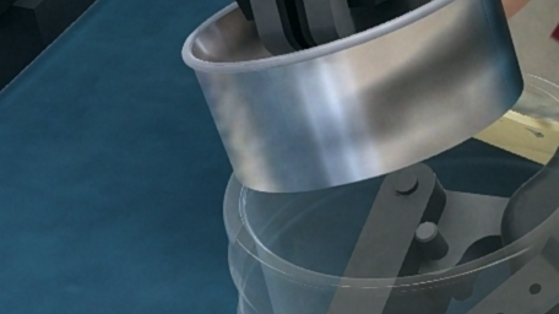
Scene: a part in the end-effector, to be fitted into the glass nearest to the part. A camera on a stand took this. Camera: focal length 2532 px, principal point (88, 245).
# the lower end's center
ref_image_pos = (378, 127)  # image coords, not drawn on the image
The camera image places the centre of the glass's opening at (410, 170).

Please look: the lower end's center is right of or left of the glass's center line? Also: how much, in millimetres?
left, 4 mm
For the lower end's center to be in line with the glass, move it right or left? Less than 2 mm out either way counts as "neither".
right
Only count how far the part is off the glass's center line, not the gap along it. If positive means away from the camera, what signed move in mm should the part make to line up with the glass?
-2 mm
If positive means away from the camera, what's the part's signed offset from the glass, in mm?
+2 mm
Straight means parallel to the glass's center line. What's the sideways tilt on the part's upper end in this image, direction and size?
Left, 6°
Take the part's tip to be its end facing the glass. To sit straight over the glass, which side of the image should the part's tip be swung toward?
Left
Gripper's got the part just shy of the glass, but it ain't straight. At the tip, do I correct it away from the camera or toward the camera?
Away
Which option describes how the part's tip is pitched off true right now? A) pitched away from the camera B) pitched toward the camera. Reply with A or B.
B
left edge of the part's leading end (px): (235, 173)
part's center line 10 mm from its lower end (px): (358, 69)
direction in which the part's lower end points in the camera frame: [0.34, 0.89, 0.30]
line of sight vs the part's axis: 73 degrees
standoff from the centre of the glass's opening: 8 mm
